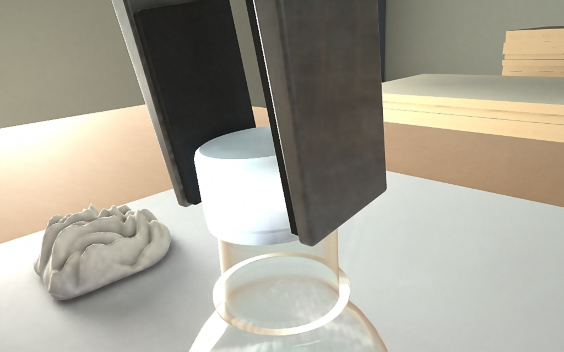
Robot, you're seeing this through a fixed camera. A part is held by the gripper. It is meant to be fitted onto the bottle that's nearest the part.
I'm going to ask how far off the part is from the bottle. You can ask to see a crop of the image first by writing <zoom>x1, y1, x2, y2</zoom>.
<zoom>160, 70, 390, 300</zoom>
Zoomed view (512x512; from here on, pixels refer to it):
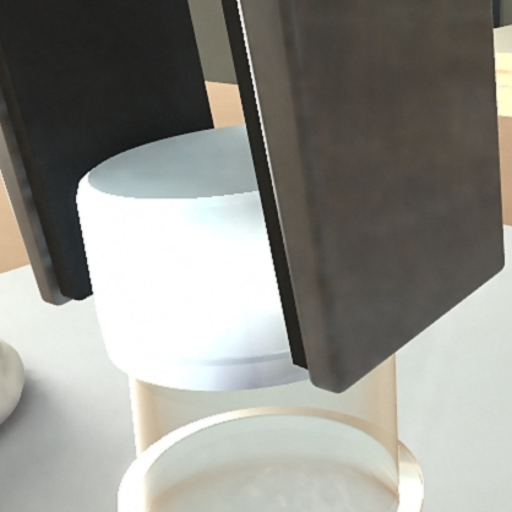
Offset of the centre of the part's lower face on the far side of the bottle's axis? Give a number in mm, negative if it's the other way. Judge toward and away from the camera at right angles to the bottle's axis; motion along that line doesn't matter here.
0.2
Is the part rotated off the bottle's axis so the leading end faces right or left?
Right
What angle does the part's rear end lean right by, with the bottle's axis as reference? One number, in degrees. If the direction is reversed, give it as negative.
-4
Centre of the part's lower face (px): (258, 317)
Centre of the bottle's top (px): (260, 343)
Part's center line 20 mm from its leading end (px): (236, 158)
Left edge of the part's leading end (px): (106, 337)
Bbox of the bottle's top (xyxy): [126, 294, 393, 408]
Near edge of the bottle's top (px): (265, 409)
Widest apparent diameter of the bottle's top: 267 px
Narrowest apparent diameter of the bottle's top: 115 px
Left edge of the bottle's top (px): (126, 353)
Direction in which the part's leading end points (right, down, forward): [0.12, 0.94, 0.31]
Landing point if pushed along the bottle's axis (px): (260, 343)
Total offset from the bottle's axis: 0.2 mm
